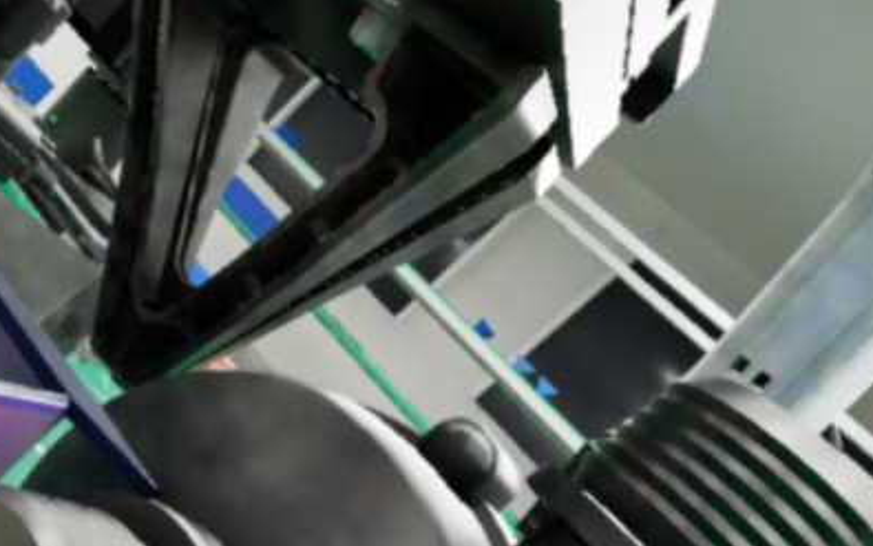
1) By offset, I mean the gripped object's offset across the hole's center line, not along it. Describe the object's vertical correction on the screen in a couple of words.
Move it up
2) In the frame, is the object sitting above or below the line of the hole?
Below
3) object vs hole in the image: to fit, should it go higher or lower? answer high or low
high
